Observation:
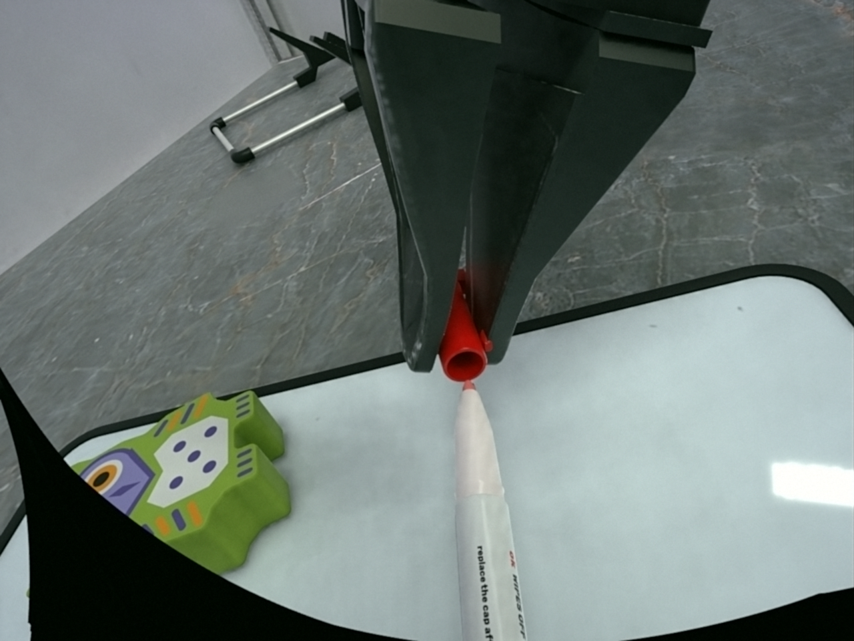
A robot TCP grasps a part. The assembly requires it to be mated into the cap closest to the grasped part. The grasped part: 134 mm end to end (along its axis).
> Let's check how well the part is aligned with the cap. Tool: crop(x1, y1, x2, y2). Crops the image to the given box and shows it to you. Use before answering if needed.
crop(390, 340, 560, 510)
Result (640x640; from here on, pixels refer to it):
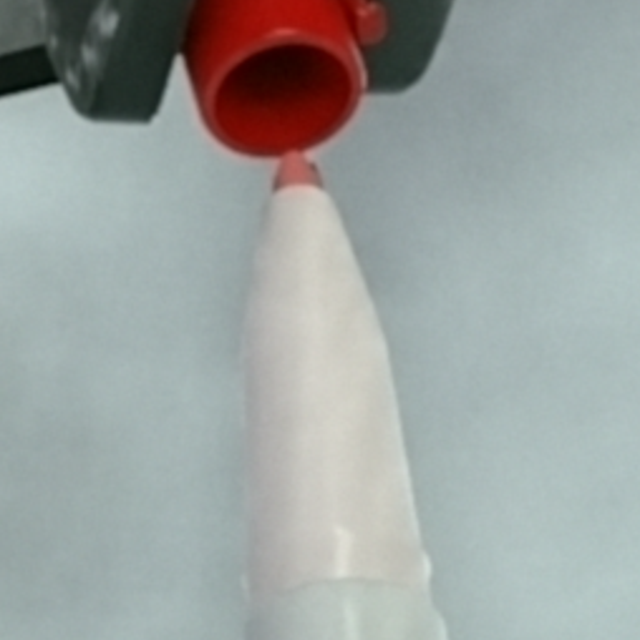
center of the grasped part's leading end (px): [294, 156]
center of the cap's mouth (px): [282, 97]
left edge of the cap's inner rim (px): [214, 119]
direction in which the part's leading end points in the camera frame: [-0.02, -0.64, 0.77]
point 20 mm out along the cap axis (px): [362, 337]
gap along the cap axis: 0.003 m
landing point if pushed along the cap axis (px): [282, 120]

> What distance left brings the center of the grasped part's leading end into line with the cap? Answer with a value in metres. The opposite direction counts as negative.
0.000

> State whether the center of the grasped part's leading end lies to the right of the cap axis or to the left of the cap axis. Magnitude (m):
0.000 m

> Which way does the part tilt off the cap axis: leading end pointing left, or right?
right

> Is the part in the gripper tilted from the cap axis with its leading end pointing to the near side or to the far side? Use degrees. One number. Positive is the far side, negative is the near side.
-1

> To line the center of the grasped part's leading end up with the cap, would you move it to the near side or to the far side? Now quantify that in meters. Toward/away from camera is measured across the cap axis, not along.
near side, 0.002 m
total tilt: 9 degrees
